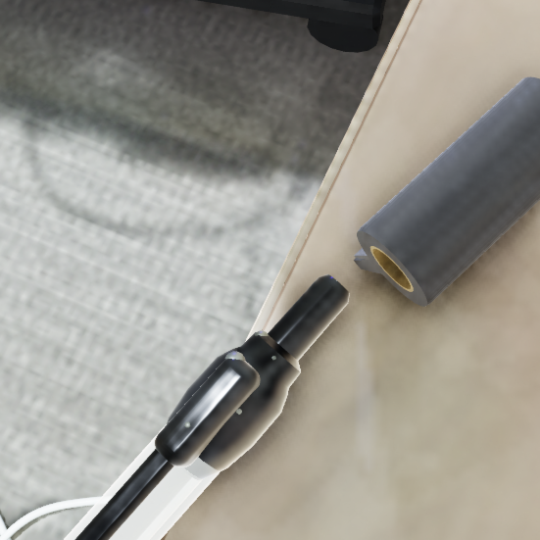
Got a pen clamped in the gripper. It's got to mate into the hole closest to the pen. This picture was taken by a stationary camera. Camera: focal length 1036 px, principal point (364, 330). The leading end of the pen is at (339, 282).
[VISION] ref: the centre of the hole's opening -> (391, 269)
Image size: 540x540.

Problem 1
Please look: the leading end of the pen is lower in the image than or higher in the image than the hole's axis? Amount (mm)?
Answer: 3.8 mm higher
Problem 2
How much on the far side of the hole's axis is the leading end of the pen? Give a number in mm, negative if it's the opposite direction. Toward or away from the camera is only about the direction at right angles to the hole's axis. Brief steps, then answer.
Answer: Leading end at (339, 282), hole at (391, 269)
Gap along the axis ≈ 6.8 mm
Pushed straight in, it lands at (372, 252)
Its miss has a component of 3.3 px away from the camera
Scale that way ≈ 1.41 px/mm
Offset = 3.3 / 1.41 = 2.3 mm
=> 2.3
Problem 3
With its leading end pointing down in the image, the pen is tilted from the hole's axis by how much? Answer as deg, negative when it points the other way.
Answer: -6
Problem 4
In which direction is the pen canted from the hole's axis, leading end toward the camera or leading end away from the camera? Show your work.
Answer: If it were straight, the pen would be seen about 80° from end-on
It's seen about 86° from end-on
Its back end leans 86 - 80 = 6° away from the camera, so its leading end points toward the camera
=> Toward
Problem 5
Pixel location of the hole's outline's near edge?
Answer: (396, 265)
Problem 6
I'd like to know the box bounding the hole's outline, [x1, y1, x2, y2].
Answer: [372, 248, 410, 289]
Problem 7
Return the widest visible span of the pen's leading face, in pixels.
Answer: 39
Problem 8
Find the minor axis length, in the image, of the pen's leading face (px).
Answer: 3
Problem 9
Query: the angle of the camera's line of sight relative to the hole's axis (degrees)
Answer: 78
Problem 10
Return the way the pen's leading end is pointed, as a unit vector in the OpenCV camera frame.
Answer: [0.66, -0.75, 0.05]
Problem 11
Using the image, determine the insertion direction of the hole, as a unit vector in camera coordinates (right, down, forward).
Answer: [0.72, -0.68, 0.16]
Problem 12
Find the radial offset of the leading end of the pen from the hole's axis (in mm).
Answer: 4.5
